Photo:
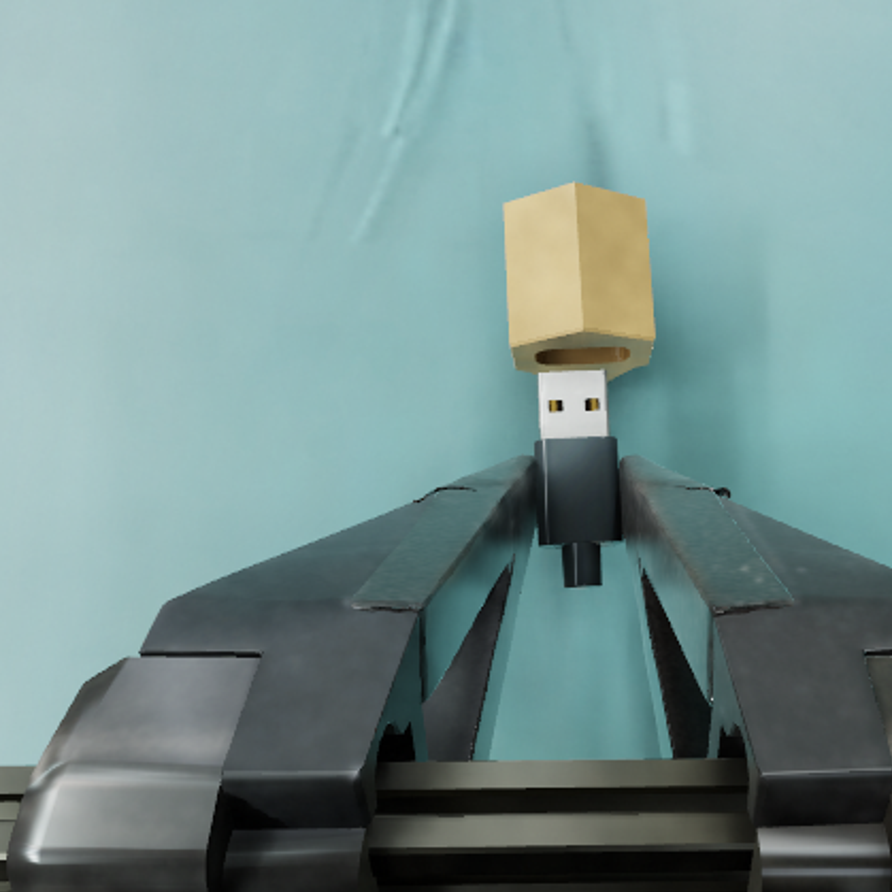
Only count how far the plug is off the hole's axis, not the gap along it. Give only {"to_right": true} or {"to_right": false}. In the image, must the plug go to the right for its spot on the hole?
{"to_right": true}
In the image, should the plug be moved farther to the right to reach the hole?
Yes
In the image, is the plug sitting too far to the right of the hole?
No
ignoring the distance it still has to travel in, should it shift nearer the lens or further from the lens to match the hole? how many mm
further from the lens, 5.5 mm
